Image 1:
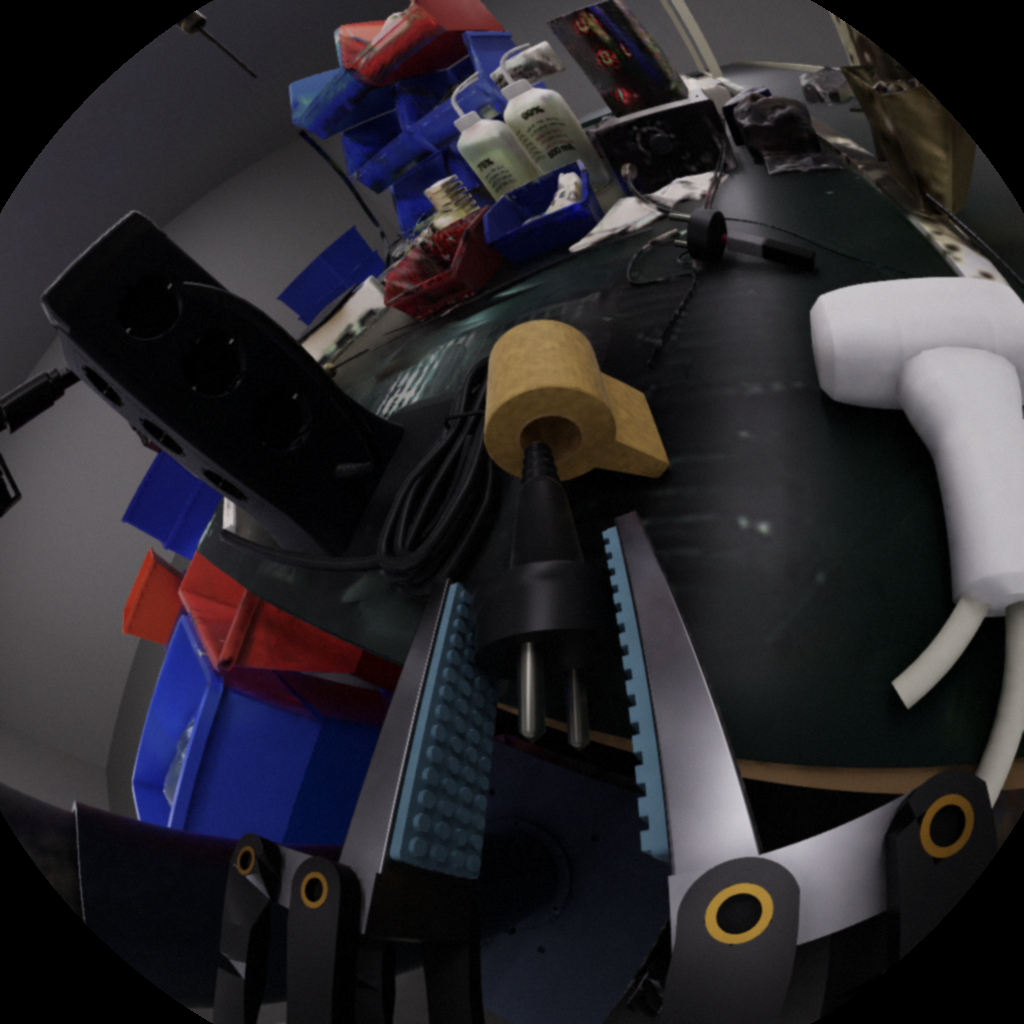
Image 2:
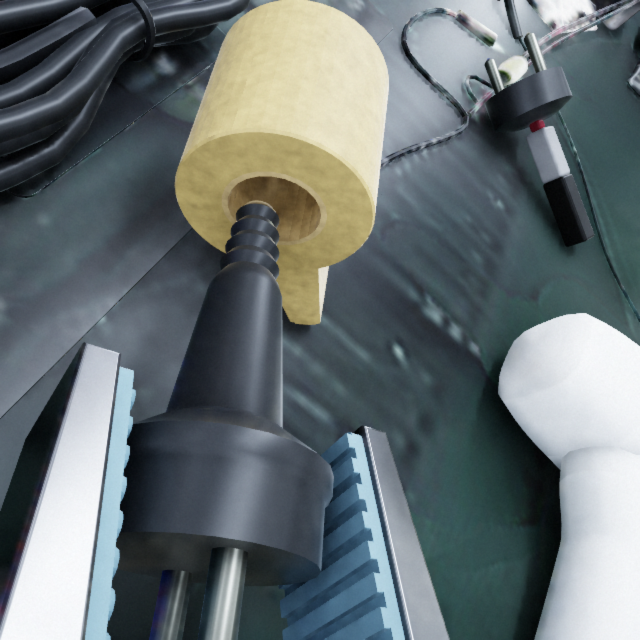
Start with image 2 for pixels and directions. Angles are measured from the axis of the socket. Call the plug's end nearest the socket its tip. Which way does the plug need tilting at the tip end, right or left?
Right
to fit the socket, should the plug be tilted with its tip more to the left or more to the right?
right
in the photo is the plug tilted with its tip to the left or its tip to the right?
left
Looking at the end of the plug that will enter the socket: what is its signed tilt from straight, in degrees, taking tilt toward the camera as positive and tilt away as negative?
-2.4°
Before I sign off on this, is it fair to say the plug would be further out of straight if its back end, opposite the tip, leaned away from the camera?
No
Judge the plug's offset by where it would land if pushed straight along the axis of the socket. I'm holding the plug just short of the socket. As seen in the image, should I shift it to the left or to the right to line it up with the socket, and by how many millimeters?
To the right, 3 mm
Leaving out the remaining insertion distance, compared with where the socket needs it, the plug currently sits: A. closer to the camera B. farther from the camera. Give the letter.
A
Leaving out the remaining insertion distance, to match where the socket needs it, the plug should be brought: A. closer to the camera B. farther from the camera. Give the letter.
B
